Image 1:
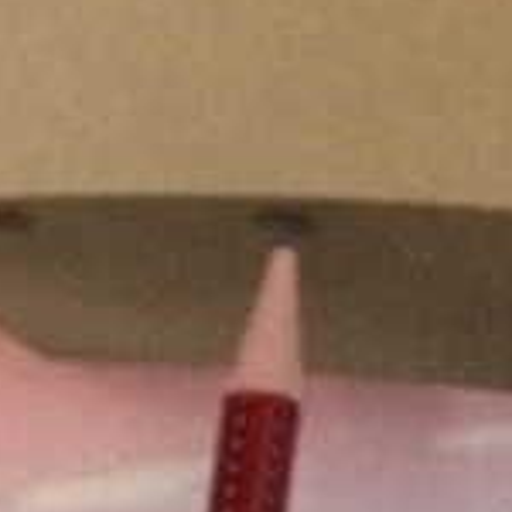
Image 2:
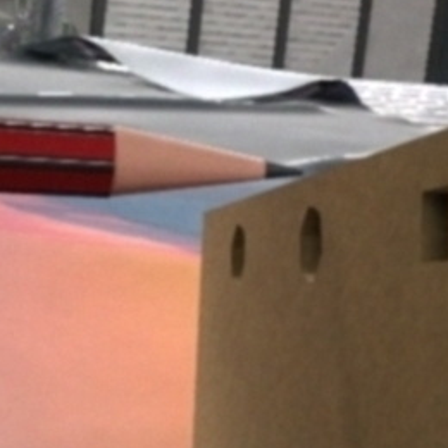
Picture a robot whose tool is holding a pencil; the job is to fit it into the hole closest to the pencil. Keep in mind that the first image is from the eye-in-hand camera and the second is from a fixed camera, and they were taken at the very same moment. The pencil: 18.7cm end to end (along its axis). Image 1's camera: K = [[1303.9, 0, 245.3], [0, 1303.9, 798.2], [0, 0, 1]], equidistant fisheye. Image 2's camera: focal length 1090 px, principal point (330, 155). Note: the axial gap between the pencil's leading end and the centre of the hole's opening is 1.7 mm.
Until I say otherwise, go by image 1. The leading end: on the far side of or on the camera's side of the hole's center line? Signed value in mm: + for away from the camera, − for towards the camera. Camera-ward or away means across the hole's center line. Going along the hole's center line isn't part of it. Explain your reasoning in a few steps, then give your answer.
Image 1: leading end at (290, 212), hole at (286, 222)
Image 2: leading end at (303, 172), hole at (310, 243)
Let g be the gap along the axis, d the offset away from image 1's camera, and s the offset to the right in image 1
s ≈ 0.2 mm
In image 1 it looks -1.0 mm out along the axis: 0.93 g + 0.36 d = -1.0
In image 2 it looks -7.0 mm across the axis (down is positive): 0.97 d + 0.24 s = -7.0
Solving: g = 1.7 mm, d = -7.3 mm
Answer: -7.3
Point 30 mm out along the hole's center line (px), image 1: (244, 506)
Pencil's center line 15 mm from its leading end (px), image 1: (268, 359)
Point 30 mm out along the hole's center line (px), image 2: (2, 228)
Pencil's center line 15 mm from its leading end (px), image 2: (152, 163)
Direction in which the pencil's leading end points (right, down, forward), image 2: [0.95, 0.06, 0.31]
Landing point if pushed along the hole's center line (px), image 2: (319, 173)
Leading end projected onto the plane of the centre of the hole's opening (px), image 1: (292, 196)
